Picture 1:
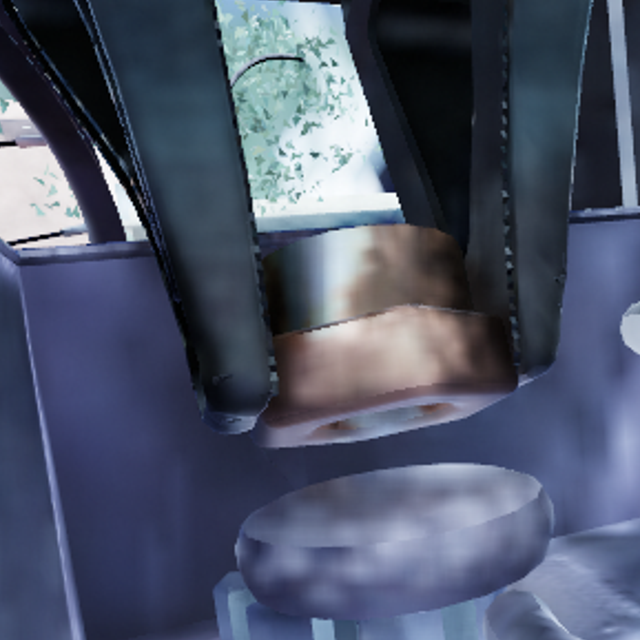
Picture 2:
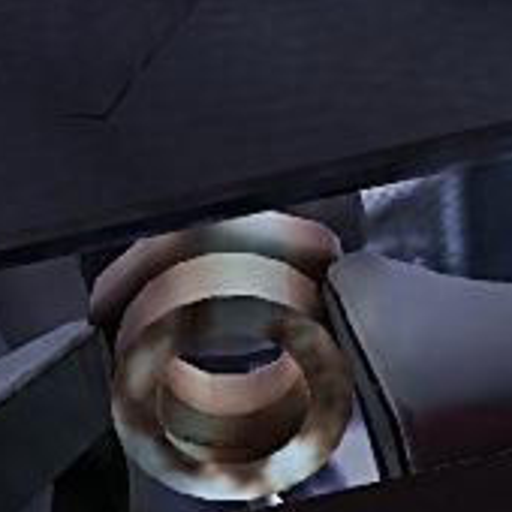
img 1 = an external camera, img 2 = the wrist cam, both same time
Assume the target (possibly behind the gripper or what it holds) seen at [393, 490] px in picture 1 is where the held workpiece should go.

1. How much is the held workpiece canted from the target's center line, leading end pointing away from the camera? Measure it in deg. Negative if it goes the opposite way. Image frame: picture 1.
-14
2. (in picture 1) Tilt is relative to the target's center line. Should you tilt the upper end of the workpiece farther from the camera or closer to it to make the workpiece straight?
closer
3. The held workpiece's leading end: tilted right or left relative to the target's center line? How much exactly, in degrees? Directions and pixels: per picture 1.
Right, 4 degrees
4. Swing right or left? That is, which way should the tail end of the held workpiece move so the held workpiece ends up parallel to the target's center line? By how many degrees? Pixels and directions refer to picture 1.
Right, 4 degrees
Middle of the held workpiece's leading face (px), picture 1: [385, 422]
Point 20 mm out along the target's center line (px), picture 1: [370, 292]
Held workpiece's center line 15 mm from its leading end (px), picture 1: [358, 279]
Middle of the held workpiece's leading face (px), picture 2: [229, 312]
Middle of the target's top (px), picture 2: [224, 263]
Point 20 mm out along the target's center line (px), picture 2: [240, 406]
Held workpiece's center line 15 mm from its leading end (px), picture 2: [232, 395]
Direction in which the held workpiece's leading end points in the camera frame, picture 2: [-0.05, -0.40, 0.91]
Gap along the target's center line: 7 mm
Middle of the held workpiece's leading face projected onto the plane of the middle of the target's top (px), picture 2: [224, 266]
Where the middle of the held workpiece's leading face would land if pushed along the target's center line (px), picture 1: [393, 491]
